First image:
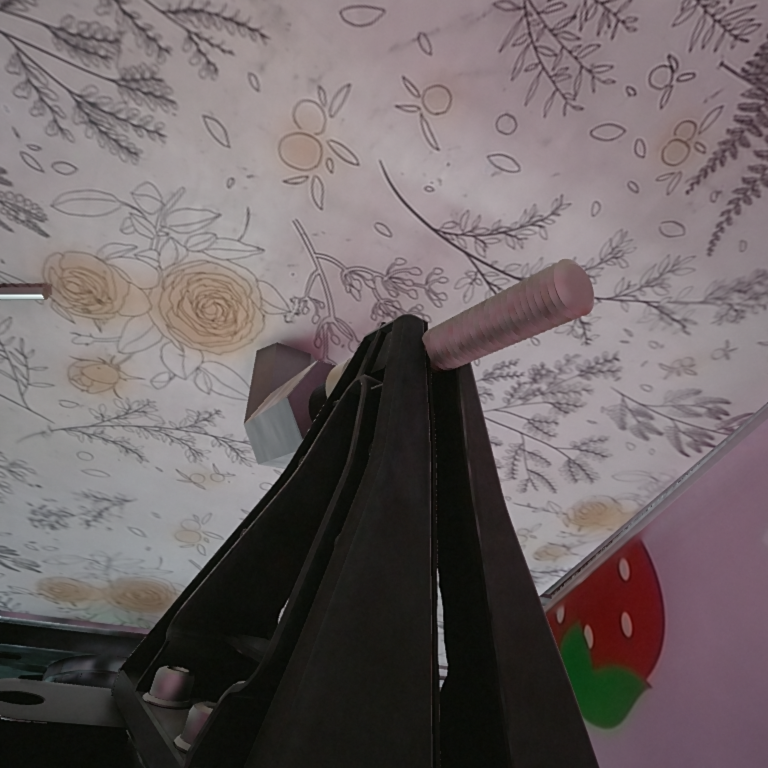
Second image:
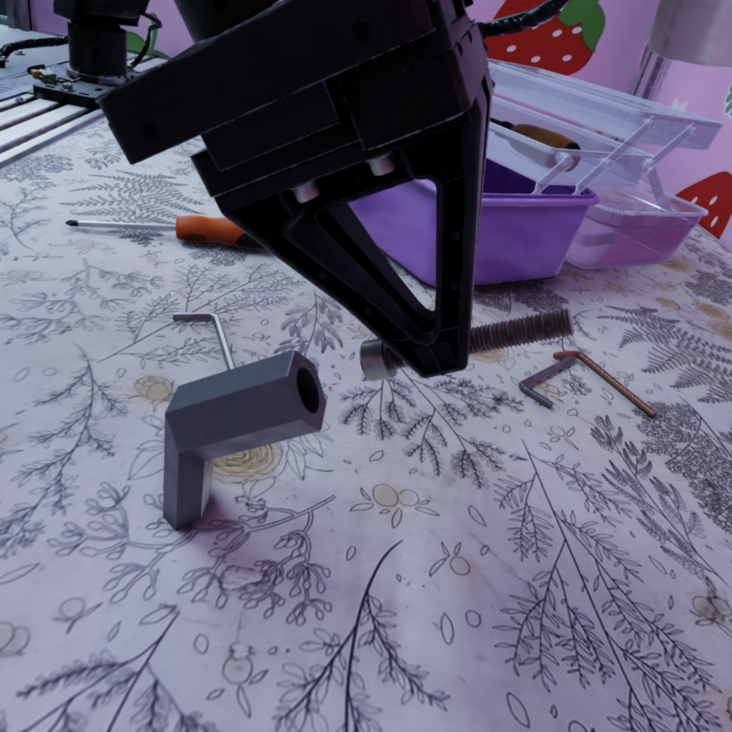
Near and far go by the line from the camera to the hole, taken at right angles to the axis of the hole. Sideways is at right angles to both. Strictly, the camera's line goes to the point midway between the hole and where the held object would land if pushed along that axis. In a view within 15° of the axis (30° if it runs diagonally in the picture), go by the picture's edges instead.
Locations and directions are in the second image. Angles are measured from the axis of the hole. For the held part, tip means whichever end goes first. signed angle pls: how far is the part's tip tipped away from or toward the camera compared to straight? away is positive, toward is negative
+3°
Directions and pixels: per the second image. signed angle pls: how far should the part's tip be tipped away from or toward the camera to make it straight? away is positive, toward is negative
-3°
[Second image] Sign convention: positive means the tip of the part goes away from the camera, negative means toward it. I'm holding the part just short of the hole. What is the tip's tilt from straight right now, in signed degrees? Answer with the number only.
3
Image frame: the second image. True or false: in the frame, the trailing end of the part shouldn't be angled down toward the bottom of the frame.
True
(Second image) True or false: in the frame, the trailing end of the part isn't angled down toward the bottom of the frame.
False
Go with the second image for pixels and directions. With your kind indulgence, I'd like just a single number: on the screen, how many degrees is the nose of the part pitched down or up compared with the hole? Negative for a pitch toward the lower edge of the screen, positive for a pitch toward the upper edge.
+5°
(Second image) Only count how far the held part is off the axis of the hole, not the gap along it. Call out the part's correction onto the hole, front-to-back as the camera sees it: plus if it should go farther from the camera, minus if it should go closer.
-4 mm
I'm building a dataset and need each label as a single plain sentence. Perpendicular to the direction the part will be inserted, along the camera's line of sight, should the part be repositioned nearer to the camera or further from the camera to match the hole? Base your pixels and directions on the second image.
It should be repositioned nearer to the camera.
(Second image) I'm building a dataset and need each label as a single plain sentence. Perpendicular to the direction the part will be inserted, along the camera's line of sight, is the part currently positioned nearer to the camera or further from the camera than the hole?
It is positioned further from the camera.
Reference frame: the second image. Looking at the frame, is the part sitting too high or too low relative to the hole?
Too high
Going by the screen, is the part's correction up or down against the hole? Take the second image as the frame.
The correction is down on the screen.
